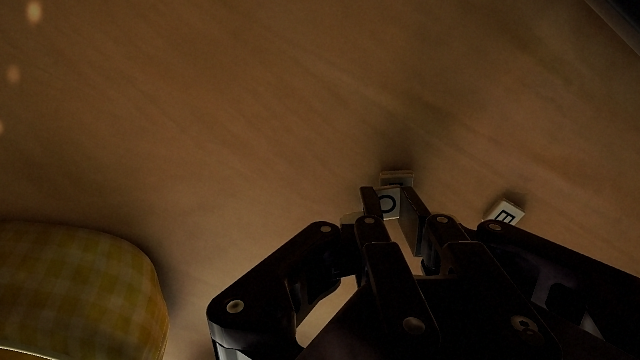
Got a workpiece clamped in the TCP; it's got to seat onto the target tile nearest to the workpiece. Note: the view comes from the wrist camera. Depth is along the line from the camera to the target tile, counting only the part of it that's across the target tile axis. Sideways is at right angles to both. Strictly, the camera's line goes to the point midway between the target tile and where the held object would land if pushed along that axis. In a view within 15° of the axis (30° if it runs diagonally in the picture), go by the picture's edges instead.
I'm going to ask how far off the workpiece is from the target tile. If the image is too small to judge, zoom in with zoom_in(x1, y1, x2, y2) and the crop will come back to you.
zoom_in(310, 140, 410, 240)
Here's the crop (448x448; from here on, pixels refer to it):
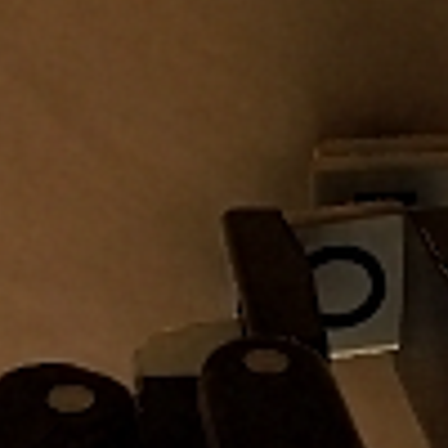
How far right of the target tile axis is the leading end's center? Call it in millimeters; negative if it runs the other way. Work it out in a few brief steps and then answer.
Leading end at (331, 277), target tile at (384, 232)
Gap along the axis ≈ 4.3 mm
Pushed straight on, it lands at (324, 260)
Its miss has a component of 66.5 px left
Scale that way ≈ 7.95 px/mm
Offset = 66.5 / 7.95 = 8.4 mm
Final answer: -8.4
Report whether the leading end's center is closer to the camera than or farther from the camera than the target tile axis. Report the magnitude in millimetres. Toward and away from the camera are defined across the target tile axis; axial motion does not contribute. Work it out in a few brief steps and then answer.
Leading end at (331, 277), target tile at (384, 232)
Gap along the axis ≈ 4.3 mm
Pushed straight on, it lands at (324, 260)
Its miss has a component of 1.1 px farther from the camera
Scale that way ≈ 6.81 px/mm
Offset = 1.1 / 6.81 = 0.2 mm
Final answer: 0.2 mm farther
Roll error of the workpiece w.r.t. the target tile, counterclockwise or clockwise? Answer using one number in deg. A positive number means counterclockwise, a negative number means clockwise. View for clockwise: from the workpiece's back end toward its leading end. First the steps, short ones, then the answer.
Across its leading end, its midline runs from (257, 287) to (406, 266)
Matched to the target tile, that would run from (256, 279) to (407, 274)
So it's rolled about 6° counterclockwise
Final answer: +6
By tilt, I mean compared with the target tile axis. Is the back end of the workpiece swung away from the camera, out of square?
No
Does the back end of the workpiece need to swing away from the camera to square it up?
Yes
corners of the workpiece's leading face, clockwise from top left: (249, 216), (400, 195), (412, 336), (265, 355)
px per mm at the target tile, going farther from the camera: 6.8
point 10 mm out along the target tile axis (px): (405, 269)
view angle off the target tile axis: 30°
